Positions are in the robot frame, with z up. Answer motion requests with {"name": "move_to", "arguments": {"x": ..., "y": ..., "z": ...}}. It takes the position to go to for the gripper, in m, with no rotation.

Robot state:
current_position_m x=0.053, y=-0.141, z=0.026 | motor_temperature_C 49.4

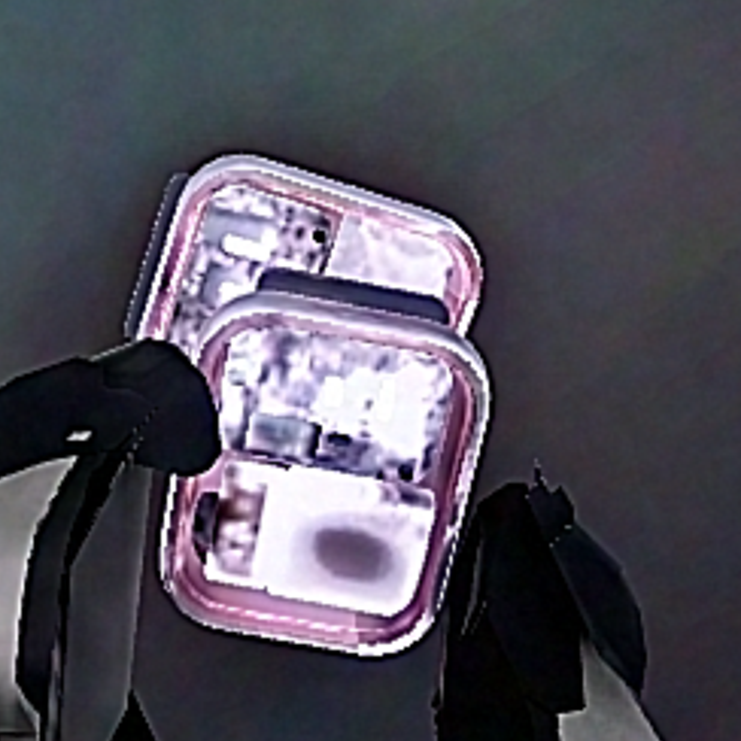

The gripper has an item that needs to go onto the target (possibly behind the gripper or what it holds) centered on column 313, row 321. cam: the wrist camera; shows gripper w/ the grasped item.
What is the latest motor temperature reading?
49.4 C
